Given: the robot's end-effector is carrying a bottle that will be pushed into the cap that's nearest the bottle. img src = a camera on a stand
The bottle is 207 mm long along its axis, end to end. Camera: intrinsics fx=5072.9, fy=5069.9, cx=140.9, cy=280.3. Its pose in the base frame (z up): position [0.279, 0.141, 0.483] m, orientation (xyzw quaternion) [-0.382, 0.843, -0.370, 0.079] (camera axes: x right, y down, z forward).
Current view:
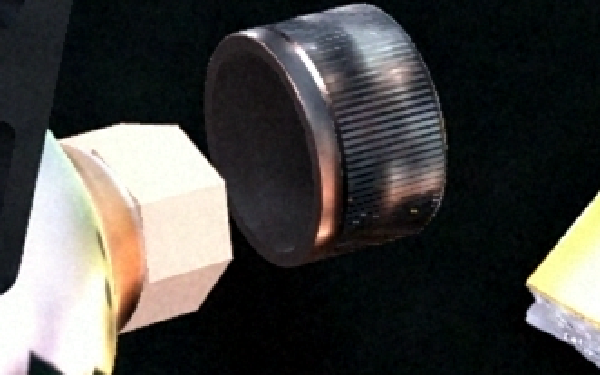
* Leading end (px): (159, 216)
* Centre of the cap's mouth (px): (262, 150)
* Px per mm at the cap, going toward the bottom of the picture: 7.8
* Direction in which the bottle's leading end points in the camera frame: [0.68, -0.21, 0.71]
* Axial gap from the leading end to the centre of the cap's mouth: 1.9 cm
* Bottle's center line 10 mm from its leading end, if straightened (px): (88, 235)
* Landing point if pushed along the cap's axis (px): (293, 180)
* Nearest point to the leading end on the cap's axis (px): (130, 186)
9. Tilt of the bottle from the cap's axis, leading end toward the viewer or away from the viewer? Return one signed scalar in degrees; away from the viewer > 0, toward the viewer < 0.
21
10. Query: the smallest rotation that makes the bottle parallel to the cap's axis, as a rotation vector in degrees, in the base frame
[-15, 5, -14]
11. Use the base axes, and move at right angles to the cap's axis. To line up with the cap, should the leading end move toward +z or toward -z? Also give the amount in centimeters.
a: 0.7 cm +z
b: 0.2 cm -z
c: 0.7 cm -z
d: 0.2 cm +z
b
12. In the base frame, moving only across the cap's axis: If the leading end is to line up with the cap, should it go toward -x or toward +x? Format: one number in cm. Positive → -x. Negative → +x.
-0.7
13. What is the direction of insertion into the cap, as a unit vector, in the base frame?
[-0.30, -0.95, 0.01]
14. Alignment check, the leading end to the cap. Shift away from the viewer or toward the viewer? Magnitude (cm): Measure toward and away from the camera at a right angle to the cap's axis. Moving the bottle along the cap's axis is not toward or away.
0.6 cm away
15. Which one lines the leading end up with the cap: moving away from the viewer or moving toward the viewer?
Away
